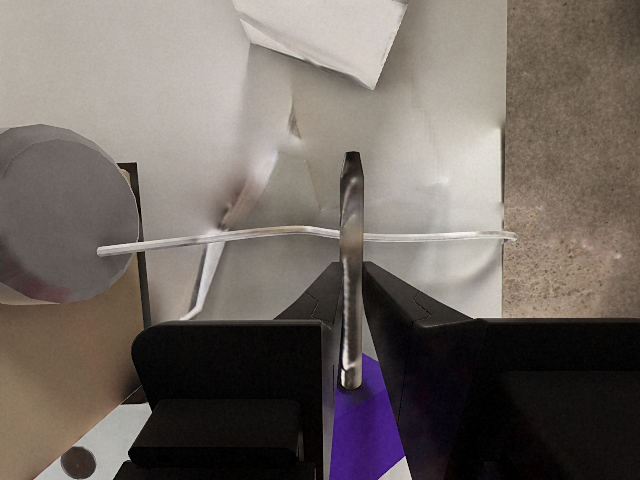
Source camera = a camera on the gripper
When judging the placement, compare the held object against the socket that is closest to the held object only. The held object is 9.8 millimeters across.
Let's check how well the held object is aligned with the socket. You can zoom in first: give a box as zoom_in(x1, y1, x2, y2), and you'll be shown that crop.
zoom_in(300, 290, 430, 420)
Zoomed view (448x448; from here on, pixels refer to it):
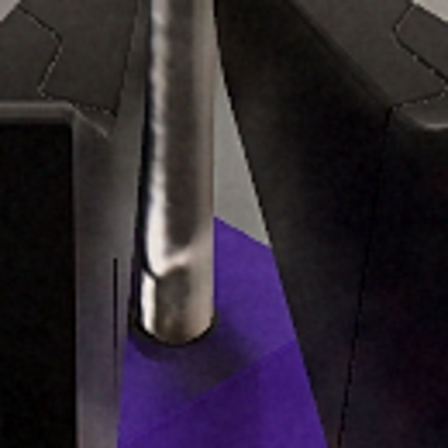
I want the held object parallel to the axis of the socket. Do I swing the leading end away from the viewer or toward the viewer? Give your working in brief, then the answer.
If it were straight, the held object would be seen about 56° from end-on
It's seen about 54° from end-on
Its back end leans 56 - 54 = 2° toward the viewer, so its leading end points away from the viewer
So: toward
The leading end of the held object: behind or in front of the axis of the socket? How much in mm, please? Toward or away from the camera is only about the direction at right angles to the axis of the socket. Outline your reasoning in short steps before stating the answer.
Leading end at (173, 327), socket at (171, 315)
Gap along the axis ≈ 2.4 mm
Pushed straight in, it lands at (173, 345)
Its miss has a component of 29.8 px toward the viewer
Scale that way ≈ 4.76 px/mm
Offset = 29.8 / 4.76 = 6.3 mm
So: in front, 6.3 mm
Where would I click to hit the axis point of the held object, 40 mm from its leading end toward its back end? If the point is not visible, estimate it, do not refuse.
(175, 30)
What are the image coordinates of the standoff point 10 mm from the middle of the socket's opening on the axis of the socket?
(170, 245)
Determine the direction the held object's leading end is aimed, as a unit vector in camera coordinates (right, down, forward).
[0.01, 0.99, 0.11]
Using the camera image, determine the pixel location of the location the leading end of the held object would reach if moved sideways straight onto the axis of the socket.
(170, 298)
